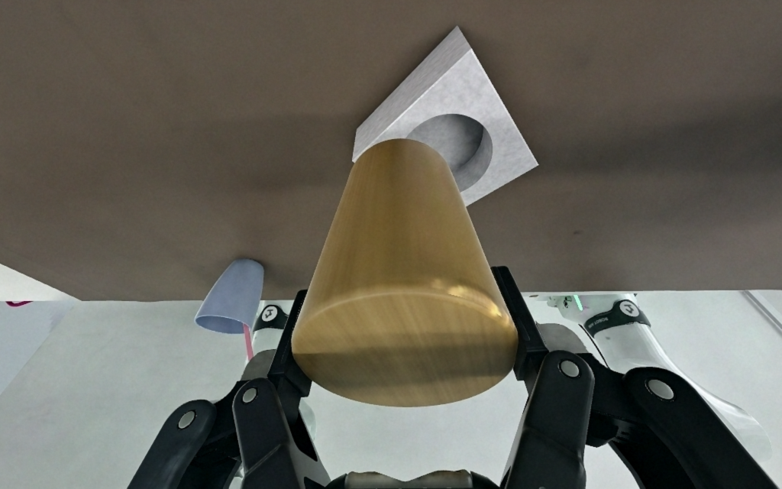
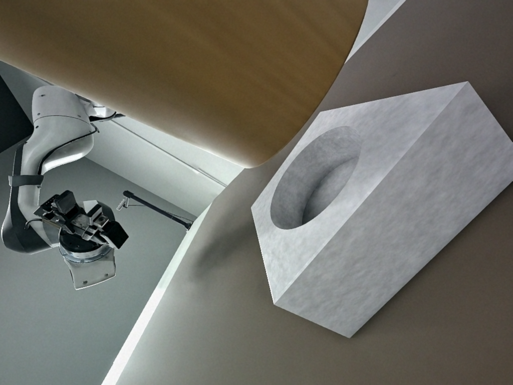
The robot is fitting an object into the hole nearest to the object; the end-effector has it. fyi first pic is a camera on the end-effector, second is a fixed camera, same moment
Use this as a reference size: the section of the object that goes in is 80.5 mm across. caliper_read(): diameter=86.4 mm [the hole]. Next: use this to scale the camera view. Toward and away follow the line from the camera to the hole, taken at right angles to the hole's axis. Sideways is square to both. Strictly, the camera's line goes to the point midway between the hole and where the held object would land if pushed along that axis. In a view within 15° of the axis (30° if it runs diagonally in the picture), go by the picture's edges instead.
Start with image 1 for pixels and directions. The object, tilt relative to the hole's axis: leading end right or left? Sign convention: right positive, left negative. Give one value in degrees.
-1
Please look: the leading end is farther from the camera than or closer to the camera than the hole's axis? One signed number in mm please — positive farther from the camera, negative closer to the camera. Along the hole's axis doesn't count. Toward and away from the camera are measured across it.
-18.1
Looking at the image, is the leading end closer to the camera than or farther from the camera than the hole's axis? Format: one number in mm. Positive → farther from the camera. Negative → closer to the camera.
-18.1
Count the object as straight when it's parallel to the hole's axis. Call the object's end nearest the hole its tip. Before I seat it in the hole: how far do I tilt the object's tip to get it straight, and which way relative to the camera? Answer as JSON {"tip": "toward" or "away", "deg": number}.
{"tip": "toward", "deg": 14}
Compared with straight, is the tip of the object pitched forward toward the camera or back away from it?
The tip is pitched back away from the camera.
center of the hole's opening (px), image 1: [444, 161]
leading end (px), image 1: [400, 192]
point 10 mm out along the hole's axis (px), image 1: [445, 168]
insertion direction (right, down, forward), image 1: [-0.01, -0.79, 0.61]
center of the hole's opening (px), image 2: [306, 176]
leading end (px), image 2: [280, 86]
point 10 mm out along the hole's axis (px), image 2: [295, 168]
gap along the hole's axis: 53.7 mm
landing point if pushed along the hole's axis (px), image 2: [359, 155]
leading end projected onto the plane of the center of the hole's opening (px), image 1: [398, 152]
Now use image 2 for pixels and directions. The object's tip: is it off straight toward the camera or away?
Away, by 12°.
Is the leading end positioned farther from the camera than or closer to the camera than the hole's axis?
closer
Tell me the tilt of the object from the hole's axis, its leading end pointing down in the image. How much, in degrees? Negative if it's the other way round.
-6
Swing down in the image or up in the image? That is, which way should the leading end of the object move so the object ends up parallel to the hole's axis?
down
